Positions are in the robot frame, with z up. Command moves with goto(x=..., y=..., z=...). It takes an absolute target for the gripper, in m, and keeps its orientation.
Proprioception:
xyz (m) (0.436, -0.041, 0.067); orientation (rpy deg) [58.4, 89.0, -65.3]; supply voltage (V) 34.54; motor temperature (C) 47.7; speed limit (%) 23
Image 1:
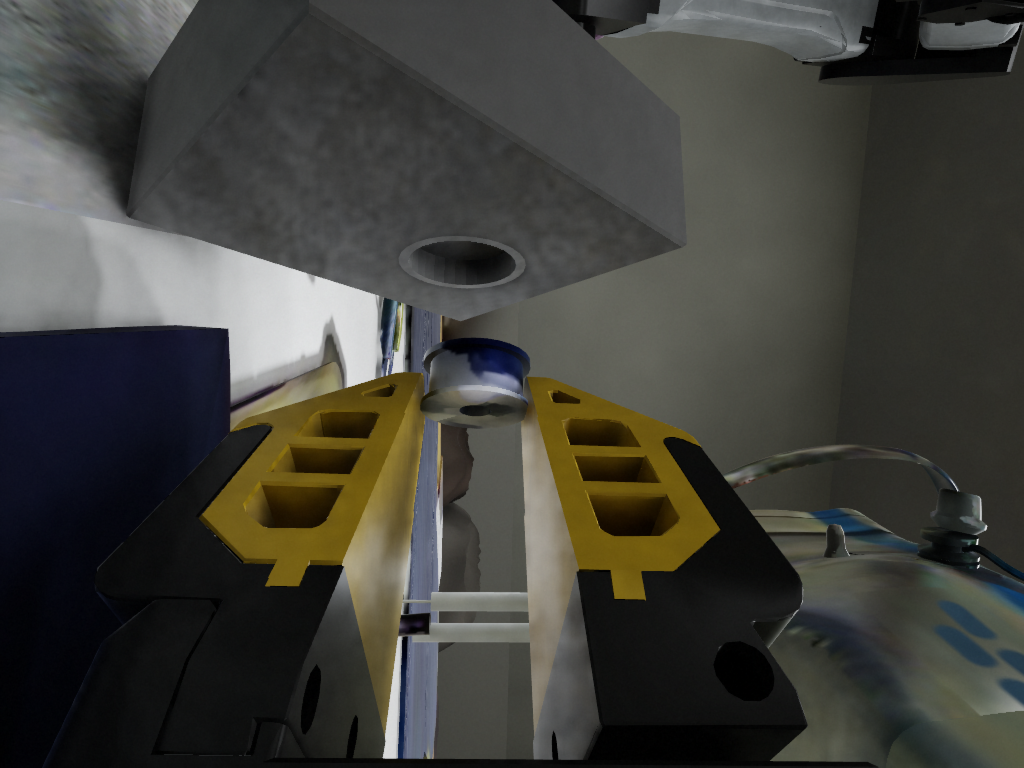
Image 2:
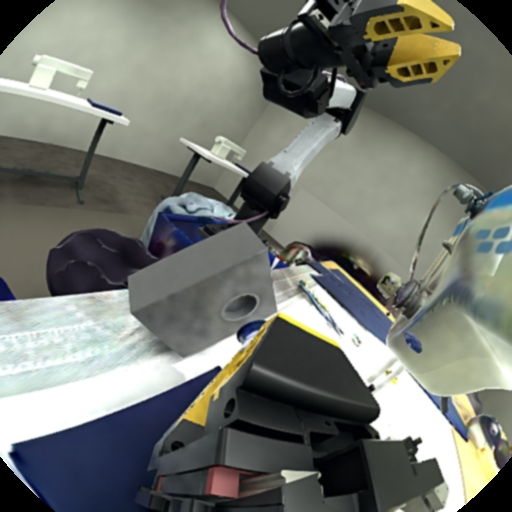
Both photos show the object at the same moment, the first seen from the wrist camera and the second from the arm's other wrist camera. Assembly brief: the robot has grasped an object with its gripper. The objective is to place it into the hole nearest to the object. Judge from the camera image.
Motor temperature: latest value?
47.7 C
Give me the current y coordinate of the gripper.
-0.041
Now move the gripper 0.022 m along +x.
goto(x=0.458, y=-0.041, z=0.067)
